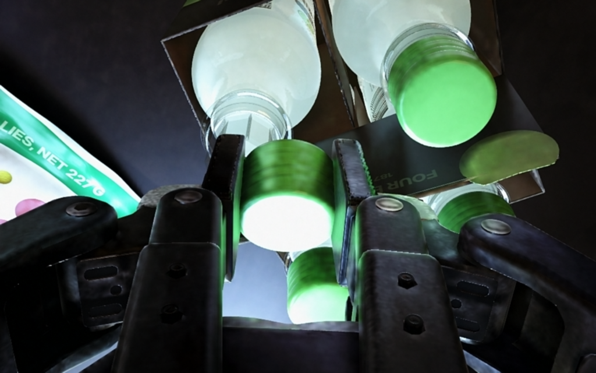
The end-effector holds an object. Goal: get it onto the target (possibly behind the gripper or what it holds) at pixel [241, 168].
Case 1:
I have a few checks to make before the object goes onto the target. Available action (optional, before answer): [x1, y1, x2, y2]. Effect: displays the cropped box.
[140, 10, 450, 320]
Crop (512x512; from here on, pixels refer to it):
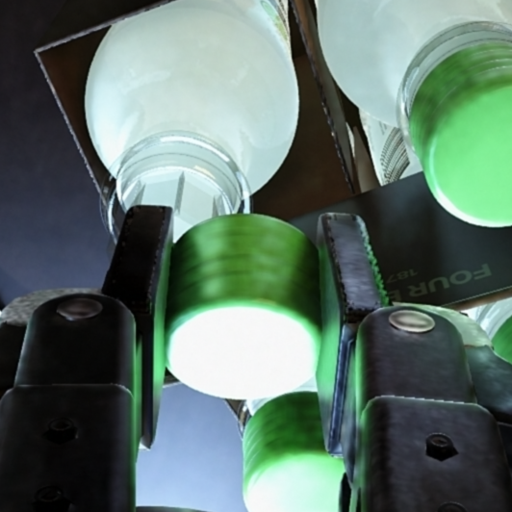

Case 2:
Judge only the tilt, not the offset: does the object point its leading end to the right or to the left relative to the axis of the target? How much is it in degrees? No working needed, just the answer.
Left, 1°

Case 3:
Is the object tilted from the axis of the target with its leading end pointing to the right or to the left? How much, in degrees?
Left, 1°

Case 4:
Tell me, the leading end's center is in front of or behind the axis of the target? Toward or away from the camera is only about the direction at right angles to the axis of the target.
In front

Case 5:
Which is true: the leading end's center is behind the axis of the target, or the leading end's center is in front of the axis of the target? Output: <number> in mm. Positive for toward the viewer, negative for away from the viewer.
3.2

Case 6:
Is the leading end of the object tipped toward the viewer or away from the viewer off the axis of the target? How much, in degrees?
Toward, 16°

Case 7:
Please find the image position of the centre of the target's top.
[167, 262]

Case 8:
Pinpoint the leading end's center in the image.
[244, 267]

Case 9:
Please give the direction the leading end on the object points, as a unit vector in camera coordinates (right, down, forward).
[0.01, -0.75, 0.66]

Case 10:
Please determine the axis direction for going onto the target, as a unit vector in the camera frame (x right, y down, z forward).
[-0.01, -0.54, 0.84]

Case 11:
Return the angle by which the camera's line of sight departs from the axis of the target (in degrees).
31°

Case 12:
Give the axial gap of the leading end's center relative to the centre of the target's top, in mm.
4.8 mm

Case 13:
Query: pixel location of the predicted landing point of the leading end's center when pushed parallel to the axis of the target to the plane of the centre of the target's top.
[245, 252]

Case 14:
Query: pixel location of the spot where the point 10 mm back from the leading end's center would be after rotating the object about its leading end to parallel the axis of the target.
[244, 301]
